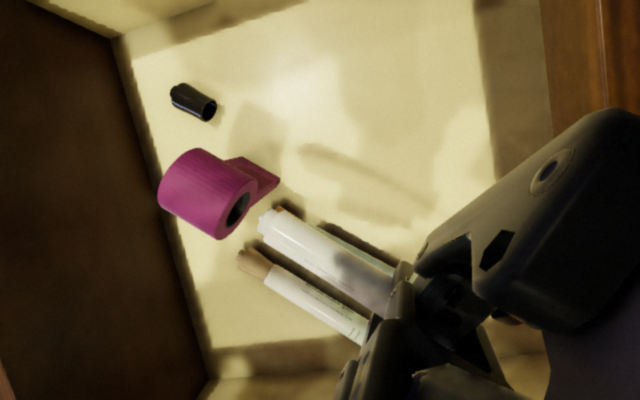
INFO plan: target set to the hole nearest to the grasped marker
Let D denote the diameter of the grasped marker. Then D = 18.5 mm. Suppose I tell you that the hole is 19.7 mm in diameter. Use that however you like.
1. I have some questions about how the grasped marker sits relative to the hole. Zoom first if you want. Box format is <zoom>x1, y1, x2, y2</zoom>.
<zoom>200, 110, 400, 310</zoom>
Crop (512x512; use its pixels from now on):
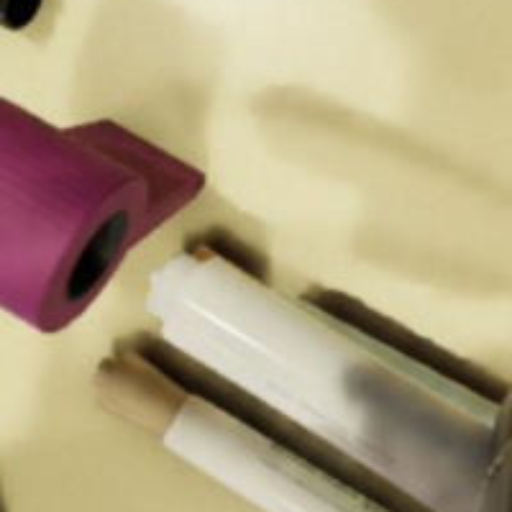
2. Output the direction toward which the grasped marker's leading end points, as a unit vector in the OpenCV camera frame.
[-0.85, -0.49, 0.22]
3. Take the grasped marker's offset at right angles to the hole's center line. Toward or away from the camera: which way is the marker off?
Toward the camera
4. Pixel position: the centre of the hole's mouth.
[98, 255]
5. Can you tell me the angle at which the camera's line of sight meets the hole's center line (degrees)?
73°
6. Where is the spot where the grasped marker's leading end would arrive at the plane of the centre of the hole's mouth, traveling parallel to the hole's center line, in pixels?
[96, 240]
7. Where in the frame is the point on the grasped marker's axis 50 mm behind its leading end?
[373, 411]
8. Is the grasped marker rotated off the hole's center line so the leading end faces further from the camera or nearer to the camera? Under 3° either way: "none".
Further
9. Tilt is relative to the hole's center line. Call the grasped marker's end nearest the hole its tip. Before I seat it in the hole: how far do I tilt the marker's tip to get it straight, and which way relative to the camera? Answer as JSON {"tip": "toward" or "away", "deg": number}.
{"tip": "toward", "deg": 9}
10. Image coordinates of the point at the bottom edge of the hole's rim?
[71, 297]
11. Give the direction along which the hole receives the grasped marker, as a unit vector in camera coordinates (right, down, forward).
[-0.87, -0.49, 0.06]
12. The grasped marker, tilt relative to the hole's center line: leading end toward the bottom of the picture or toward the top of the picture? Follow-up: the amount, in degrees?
Up, 2°
